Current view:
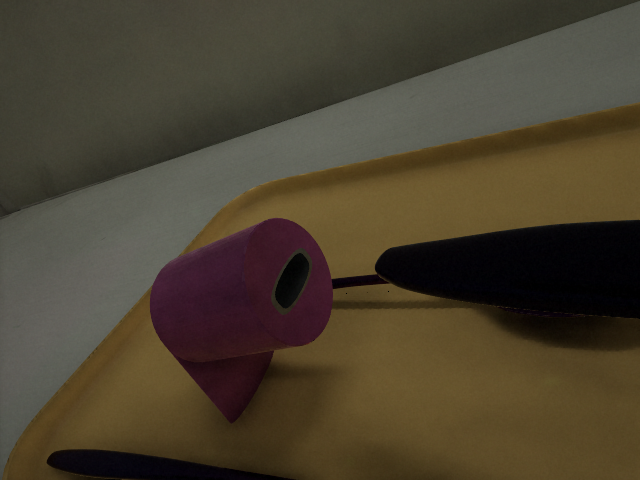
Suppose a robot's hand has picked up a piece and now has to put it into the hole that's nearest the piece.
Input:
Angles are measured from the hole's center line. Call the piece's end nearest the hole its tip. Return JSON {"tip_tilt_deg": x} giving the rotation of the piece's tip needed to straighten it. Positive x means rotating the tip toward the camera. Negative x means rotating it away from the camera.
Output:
{"tip_tilt_deg": 16}

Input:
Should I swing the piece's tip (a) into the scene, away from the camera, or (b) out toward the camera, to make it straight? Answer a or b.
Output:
b

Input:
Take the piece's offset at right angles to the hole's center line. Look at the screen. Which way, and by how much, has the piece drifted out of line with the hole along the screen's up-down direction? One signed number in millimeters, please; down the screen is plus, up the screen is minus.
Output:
+1.7 mm

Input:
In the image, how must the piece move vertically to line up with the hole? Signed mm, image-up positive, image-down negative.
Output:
+1.7 mm

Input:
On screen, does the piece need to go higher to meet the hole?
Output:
Yes

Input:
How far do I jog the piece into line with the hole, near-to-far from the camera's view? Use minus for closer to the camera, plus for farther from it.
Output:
+5.0 mm

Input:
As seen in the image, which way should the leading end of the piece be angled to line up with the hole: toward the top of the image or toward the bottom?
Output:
bottom
